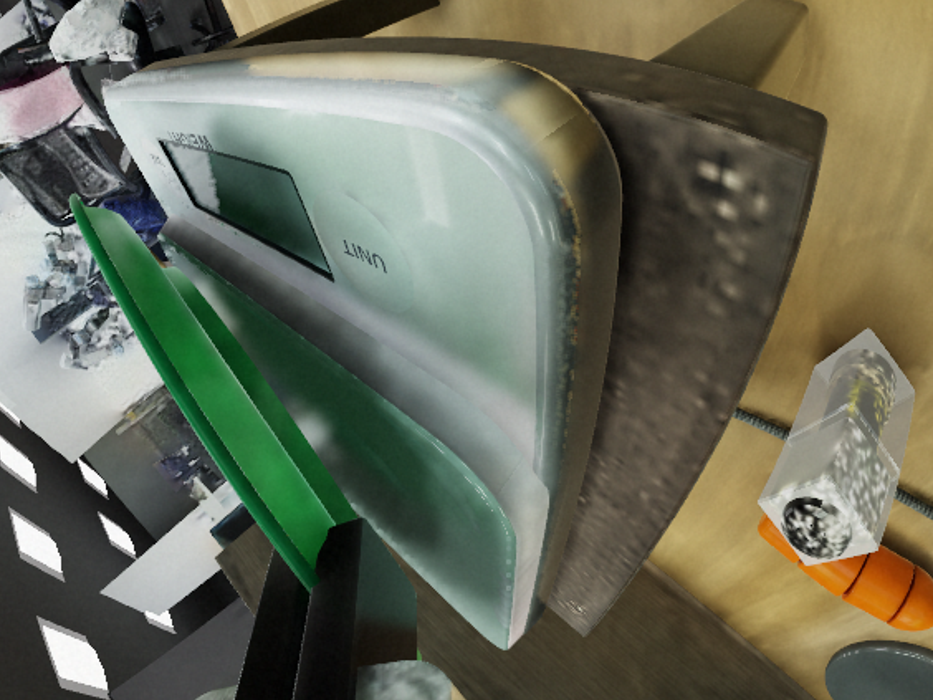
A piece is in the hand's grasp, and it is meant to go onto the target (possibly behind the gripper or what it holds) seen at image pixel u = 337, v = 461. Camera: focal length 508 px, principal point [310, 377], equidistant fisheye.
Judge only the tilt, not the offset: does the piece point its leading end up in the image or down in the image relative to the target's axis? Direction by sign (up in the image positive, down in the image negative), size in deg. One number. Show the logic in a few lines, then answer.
Leading end at [276, 430]
10 mm back along its center line: [250, 448]
If it were straight, that would be at [251, 450]
The difference has a component of 3.0 px up in the image
At about 3.25 px/mm, that's 3.0 / 3.25 = 0.9 mm
Its back end leans asin(0.9 / 10) = 5° that way, so its leading end points down in the image
=> -5
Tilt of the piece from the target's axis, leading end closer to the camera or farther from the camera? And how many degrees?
0°
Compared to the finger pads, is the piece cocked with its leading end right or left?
Right
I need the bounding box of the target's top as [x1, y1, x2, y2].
[144, 223, 512, 657]
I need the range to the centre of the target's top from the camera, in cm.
17.2 cm
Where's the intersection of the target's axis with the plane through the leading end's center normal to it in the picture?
[315, 480]
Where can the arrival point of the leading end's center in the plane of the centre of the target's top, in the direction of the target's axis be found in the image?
[300, 410]
